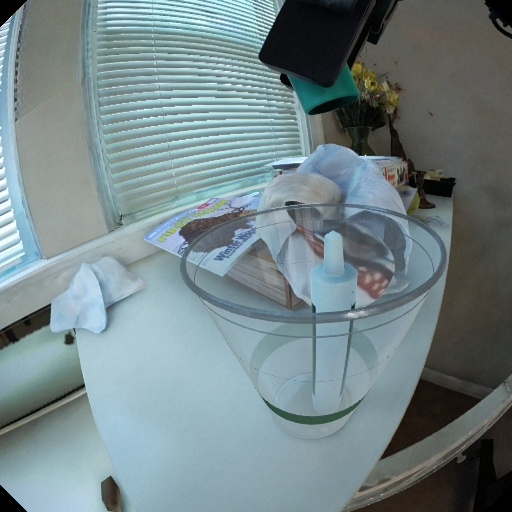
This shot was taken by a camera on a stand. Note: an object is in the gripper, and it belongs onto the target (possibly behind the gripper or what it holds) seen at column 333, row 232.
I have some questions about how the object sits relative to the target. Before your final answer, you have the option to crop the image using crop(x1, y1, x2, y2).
crop(230, 70, 440, 280)
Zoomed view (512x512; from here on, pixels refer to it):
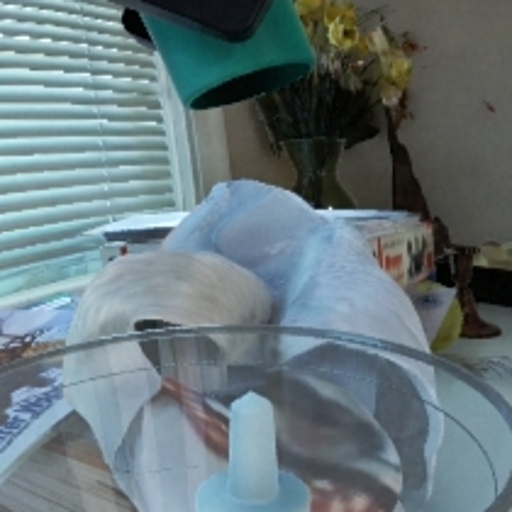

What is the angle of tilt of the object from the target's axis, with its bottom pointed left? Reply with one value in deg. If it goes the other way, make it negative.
-13

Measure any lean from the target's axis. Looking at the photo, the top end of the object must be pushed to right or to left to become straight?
right

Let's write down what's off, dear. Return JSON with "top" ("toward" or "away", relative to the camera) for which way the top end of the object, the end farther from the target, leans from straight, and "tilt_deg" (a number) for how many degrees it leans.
{"top": "away", "tilt_deg": 4}

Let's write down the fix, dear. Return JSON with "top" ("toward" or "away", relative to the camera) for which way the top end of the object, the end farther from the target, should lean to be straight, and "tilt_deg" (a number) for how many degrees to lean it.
{"top": "toward", "tilt_deg": 4}

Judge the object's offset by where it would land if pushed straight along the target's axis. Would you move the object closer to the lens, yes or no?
No

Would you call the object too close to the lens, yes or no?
Yes
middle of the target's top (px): (251, 395)
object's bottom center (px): (251, 88)
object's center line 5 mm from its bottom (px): (237, 54)
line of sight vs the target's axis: 70°
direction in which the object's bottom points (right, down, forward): [0.32, 0.91, 0.25]
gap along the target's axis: 41.9 mm
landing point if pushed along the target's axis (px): (275, 400)
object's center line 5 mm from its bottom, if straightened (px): (245, 52)
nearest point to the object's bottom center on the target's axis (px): (225, 93)
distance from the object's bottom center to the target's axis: 3.9 mm
